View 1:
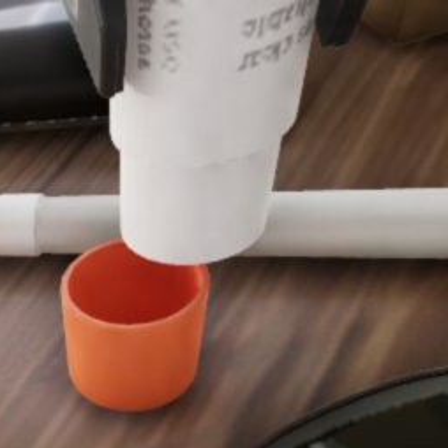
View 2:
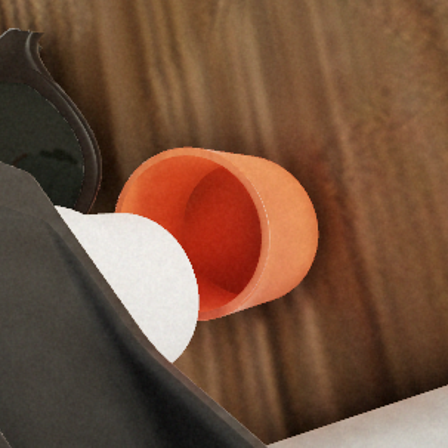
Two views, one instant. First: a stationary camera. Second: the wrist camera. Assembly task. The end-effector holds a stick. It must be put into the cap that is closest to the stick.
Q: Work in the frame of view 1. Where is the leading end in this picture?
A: (190, 222)

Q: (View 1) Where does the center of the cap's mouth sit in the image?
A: (132, 280)

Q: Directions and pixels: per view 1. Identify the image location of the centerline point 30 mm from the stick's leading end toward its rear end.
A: (205, 49)

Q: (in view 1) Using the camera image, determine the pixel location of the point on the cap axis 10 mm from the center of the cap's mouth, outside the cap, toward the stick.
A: (133, 237)

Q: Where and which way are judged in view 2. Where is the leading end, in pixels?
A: (124, 292)

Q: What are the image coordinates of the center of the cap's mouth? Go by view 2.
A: (185, 232)

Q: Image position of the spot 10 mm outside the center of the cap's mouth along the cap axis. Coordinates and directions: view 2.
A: (155, 235)

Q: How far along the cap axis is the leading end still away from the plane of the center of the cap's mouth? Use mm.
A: 9 mm

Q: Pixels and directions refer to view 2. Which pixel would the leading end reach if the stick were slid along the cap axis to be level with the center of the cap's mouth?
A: (154, 287)

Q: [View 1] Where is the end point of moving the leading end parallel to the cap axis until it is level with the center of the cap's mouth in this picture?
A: (186, 263)

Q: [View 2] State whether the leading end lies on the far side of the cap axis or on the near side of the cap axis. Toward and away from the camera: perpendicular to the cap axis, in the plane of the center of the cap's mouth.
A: far side

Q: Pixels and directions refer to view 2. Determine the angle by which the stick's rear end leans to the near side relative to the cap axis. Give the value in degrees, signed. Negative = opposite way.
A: 1

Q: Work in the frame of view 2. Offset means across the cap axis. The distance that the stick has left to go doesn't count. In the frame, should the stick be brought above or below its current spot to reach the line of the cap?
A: Above

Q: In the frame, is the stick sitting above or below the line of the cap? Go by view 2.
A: Below

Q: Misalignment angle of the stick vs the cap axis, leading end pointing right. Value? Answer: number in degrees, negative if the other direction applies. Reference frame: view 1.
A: 1
